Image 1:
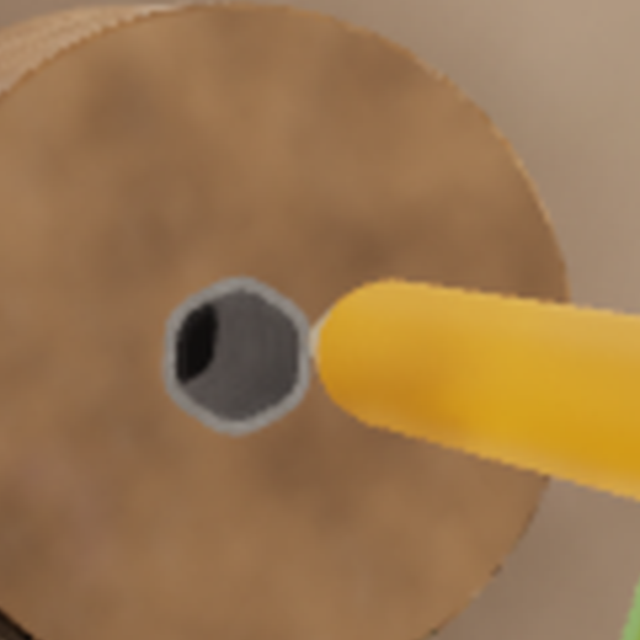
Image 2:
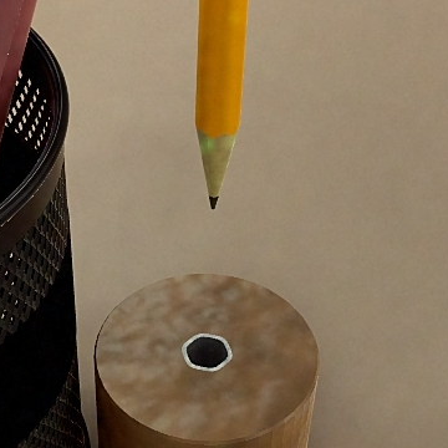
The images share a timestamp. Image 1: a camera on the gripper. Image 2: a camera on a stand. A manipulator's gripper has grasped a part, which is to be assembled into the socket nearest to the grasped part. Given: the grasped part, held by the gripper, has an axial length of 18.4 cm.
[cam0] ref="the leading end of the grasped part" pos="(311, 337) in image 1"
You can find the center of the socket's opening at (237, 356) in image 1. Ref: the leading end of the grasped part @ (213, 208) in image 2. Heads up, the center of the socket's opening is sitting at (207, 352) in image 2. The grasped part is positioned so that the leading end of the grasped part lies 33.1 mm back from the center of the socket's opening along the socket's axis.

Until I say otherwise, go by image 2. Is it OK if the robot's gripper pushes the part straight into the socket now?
Not yet. Shift the part 4.2 mm nearer to the camera. Then push it straight in.
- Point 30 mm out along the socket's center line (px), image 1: (348, 390)
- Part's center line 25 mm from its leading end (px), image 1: (417, 359)
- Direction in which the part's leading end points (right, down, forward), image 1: [-0.20, -0.04, 0.98]
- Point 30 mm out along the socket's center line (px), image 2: (212, 238)
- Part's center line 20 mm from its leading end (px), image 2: (217, 115)
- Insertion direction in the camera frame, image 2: [-0.03, 0.68, 0.73]
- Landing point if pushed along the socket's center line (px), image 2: (206, 335)
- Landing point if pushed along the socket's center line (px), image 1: (193, 305)

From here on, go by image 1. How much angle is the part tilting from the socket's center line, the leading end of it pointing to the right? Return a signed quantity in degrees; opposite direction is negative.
1

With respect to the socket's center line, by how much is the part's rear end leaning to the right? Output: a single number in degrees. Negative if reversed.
-1

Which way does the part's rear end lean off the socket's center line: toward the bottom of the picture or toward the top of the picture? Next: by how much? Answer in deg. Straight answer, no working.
1° up
